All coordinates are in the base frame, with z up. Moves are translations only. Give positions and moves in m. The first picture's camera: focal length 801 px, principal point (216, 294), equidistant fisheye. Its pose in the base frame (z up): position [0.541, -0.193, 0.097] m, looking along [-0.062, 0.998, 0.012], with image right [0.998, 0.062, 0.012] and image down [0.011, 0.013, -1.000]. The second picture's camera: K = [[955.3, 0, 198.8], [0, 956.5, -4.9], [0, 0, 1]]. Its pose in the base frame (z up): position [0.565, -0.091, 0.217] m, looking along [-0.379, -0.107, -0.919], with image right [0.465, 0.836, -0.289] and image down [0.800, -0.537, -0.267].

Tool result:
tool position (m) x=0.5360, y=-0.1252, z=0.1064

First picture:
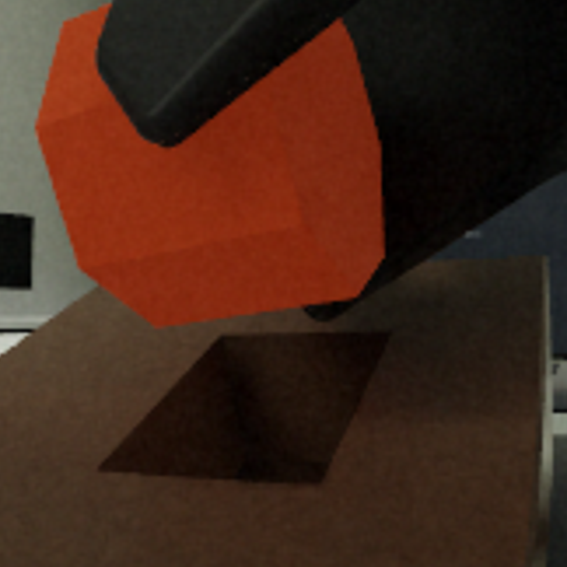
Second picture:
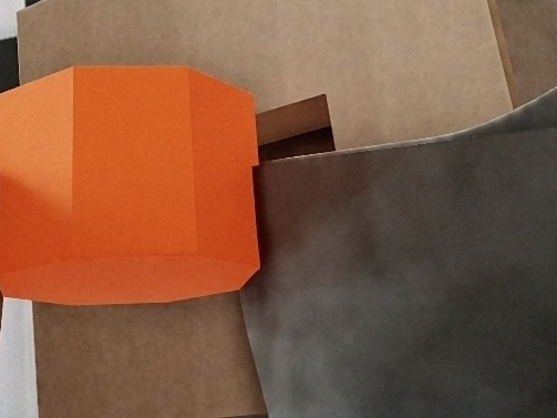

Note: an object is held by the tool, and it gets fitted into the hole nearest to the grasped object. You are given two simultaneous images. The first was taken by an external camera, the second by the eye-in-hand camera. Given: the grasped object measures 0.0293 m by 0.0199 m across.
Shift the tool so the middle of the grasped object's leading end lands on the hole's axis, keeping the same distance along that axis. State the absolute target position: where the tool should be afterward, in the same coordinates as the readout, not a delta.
x=0.5331, y=-0.1249, z=0.1059
